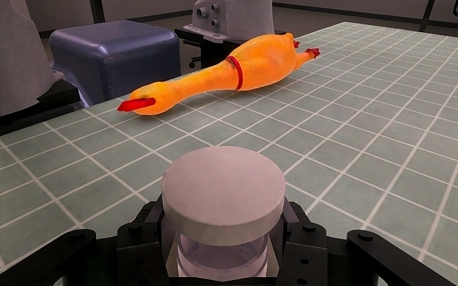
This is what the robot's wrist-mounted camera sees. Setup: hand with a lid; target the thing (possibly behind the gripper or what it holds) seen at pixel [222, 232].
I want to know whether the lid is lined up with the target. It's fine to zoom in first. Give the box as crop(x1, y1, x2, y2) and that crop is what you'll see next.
crop(130, 96, 320, 286)
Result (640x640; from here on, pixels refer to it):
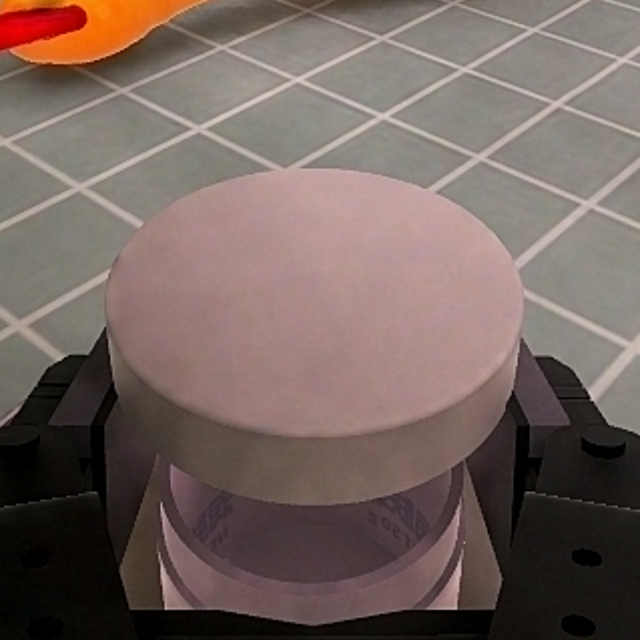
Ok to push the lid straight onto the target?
No. Move the lid 3.2 mm to the far side. Then slide it straight on.
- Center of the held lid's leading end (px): (314, 344)
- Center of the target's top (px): (311, 458)
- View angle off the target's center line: 42 deg
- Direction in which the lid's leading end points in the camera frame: [-0.02, 0.85, 0.52]
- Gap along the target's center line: 25.3 mm
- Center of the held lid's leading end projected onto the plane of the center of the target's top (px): (313, 475)
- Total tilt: 0 deg
